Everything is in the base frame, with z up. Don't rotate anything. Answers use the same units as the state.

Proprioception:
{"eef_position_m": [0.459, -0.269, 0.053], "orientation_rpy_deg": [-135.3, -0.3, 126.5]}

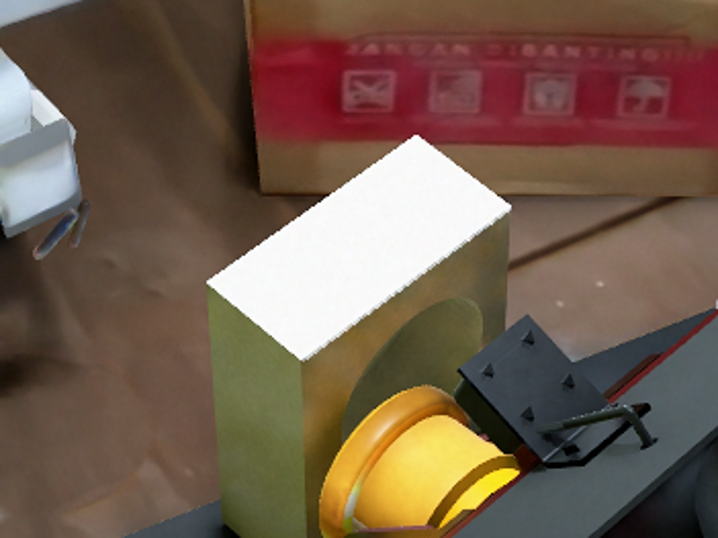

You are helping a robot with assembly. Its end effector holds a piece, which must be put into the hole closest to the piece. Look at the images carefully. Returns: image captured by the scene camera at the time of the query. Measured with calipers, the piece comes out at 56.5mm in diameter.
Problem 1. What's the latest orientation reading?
[-135.3, -0.3, 126.5]
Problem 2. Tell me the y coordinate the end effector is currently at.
-0.269 m
